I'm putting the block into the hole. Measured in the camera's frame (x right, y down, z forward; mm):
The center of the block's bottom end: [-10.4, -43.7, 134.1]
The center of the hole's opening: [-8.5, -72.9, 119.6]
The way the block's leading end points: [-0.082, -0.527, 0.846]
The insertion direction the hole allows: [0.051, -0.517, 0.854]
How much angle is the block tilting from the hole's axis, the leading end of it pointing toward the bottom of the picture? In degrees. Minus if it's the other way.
-1
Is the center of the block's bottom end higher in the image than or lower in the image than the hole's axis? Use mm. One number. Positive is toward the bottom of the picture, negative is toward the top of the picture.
32
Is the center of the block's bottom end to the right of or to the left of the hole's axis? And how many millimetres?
Left, 2 mm
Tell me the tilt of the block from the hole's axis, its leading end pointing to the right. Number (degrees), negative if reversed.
-8
